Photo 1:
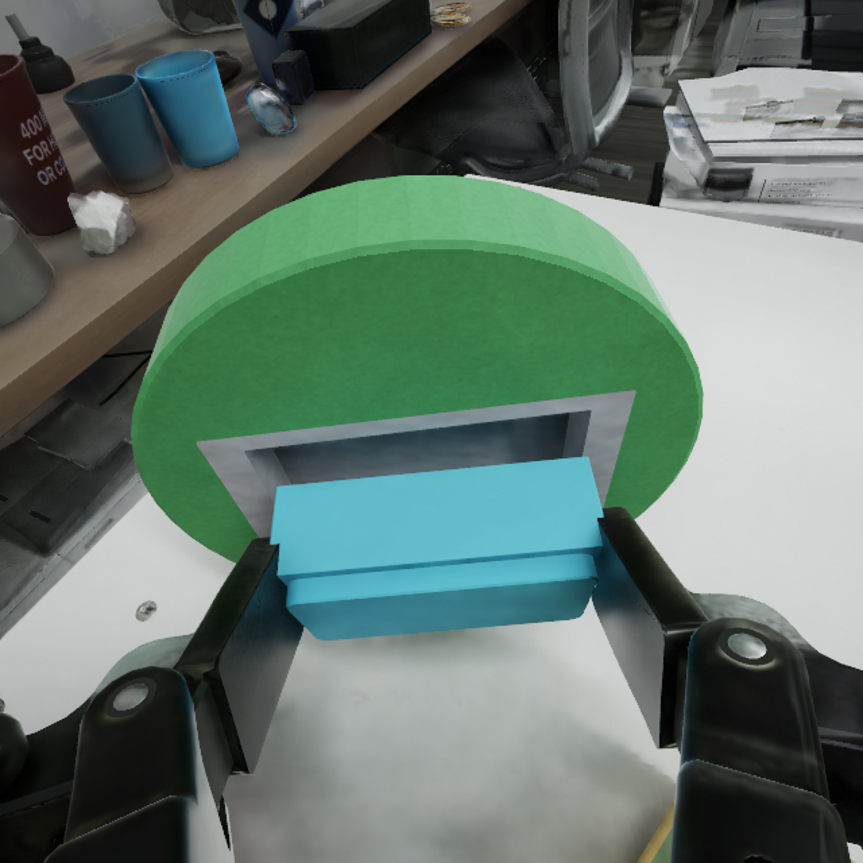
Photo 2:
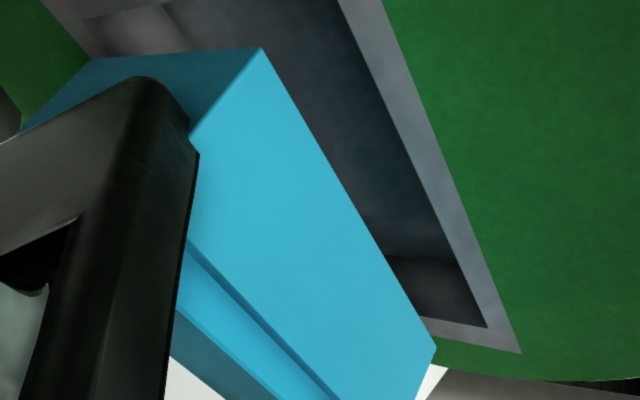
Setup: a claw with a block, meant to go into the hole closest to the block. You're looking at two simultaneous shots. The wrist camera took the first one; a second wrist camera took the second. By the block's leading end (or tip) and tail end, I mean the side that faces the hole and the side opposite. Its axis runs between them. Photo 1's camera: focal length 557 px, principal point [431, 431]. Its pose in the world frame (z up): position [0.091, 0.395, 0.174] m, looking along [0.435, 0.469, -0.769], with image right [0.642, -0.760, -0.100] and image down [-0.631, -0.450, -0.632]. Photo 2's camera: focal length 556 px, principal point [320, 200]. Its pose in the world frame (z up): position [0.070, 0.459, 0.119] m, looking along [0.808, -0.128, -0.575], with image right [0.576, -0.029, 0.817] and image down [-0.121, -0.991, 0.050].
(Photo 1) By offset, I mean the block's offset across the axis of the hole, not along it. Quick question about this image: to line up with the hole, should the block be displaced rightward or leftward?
It should be displaced leftward.
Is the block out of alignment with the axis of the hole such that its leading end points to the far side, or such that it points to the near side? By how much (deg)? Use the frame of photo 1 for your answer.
near side, 5°
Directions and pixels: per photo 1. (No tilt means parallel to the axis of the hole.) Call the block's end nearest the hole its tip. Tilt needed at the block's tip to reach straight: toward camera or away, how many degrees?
Away, 5°
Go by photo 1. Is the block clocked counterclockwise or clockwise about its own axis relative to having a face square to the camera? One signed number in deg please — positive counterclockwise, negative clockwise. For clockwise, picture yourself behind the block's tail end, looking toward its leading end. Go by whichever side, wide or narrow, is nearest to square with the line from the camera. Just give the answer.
3
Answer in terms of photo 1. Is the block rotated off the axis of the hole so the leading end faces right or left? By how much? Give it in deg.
right, 1°
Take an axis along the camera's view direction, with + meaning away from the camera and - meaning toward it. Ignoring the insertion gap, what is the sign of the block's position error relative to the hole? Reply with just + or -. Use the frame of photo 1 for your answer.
+
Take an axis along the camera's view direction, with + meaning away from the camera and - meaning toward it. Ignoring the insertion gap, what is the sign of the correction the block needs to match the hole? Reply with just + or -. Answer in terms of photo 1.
-
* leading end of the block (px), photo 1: [436, 506]
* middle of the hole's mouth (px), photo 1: [425, 483]
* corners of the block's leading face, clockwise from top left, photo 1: [275, 486], [588, 455], [570, 524], [315, 547]
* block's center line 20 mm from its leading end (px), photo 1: [443, 594]
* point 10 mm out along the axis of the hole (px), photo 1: [429, 522]
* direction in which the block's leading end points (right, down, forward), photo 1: [-0.06, -0.82, 0.57]
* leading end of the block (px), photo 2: [286, 221]
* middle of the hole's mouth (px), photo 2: [315, 197]
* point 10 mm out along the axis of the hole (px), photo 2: [287, 253]
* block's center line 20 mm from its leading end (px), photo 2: [214, 335]
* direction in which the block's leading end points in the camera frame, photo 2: [0.47, -0.76, 0.45]
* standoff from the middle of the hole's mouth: 4 mm
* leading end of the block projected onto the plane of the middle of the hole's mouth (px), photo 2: [296, 203]
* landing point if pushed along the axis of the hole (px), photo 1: [435, 493]
